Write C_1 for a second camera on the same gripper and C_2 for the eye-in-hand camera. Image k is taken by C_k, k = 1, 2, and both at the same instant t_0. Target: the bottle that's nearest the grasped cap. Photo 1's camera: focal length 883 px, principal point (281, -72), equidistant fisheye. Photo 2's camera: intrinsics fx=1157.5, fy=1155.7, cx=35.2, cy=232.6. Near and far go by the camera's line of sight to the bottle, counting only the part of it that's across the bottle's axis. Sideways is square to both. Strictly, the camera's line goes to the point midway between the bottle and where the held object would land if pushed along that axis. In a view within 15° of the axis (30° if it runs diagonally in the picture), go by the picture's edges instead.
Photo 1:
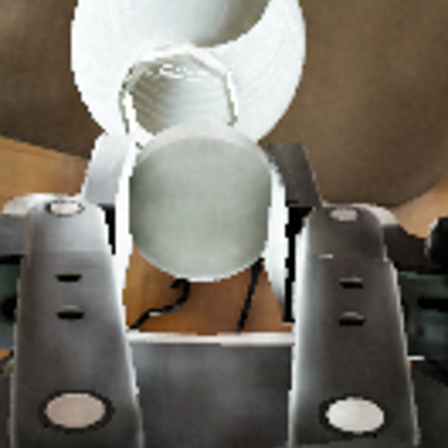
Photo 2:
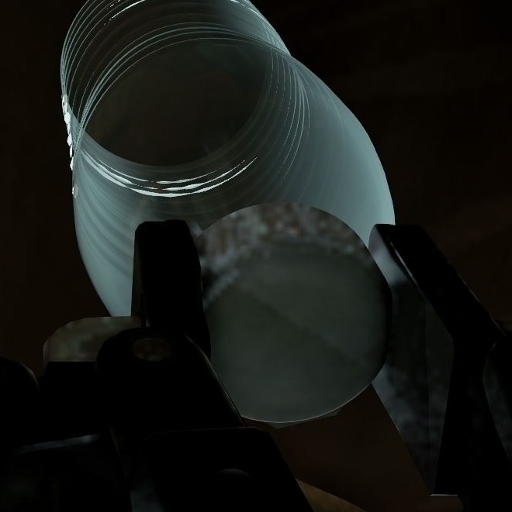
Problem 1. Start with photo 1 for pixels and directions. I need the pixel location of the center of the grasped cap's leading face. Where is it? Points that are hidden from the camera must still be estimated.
(201, 191)
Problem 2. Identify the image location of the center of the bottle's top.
(177, 110)
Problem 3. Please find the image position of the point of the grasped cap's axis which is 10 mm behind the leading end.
(201, 209)
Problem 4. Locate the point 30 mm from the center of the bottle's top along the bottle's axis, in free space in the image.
(170, 162)
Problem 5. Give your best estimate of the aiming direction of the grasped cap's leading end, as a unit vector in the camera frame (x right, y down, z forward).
[-0.09, -0.07, 0.99]
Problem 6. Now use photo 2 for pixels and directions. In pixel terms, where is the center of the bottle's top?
(293, 360)
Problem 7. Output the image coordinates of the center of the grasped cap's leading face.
(273, 295)
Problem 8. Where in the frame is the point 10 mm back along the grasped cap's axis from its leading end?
(285, 328)
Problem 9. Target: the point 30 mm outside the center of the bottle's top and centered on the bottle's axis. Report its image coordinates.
(339, 471)
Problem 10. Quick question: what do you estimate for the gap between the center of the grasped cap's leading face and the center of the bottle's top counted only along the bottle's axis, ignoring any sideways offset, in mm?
7.1
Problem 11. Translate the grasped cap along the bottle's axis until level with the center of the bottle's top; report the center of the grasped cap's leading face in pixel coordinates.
(264, 275)
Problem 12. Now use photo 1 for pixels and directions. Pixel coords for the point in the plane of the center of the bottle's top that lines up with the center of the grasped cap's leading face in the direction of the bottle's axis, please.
(202, 178)
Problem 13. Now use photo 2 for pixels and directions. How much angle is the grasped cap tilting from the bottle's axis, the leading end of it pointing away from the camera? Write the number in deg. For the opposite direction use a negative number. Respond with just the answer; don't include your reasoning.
-1
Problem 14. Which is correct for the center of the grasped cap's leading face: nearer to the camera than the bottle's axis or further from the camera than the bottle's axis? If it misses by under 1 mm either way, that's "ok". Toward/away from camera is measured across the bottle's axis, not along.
Nearer
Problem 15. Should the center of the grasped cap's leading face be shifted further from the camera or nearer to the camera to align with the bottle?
Further
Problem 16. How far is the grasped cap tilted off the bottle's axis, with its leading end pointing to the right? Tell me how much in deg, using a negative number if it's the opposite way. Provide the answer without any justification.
+1
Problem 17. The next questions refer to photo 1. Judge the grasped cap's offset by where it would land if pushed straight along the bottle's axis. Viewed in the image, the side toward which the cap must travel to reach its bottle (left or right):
Left
